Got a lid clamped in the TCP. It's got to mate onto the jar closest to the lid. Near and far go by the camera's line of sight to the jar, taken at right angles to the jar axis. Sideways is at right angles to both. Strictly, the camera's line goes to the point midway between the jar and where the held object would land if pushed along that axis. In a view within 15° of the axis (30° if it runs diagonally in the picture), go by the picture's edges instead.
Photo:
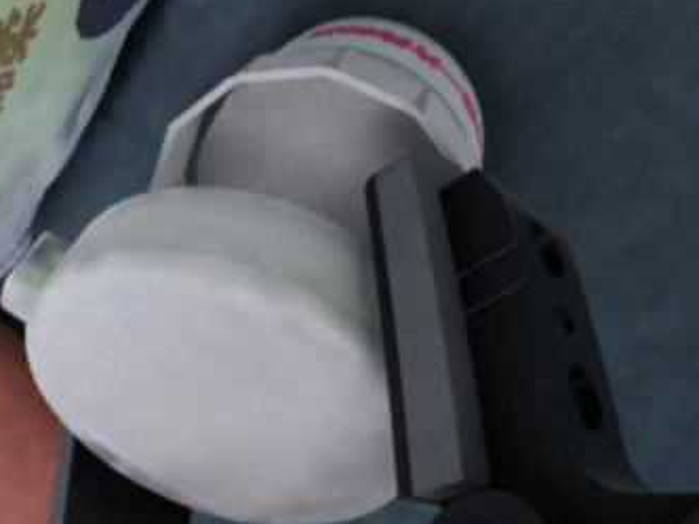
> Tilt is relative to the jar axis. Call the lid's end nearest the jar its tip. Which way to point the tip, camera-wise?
Away from the camera.
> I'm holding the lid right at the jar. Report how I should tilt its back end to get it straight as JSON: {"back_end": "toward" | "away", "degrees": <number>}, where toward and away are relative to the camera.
{"back_end": "toward", "degrees": 8}
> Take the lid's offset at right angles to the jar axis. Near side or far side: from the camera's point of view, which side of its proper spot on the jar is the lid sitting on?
Far side
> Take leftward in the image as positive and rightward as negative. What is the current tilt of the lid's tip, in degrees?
7°
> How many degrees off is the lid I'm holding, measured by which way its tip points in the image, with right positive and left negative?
-7°
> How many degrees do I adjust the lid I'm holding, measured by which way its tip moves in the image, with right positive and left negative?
7°
